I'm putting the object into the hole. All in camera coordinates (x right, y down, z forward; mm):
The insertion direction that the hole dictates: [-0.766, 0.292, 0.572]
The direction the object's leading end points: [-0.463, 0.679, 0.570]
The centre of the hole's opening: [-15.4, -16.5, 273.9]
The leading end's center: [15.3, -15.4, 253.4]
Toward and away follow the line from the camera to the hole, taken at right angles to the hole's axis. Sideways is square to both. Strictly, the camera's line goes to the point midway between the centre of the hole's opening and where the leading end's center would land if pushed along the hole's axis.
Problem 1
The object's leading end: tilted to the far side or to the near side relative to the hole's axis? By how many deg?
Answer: 3.2° to the far side
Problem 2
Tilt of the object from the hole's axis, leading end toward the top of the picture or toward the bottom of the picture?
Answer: down
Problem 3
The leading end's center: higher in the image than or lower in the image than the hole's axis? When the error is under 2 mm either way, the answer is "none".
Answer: lower
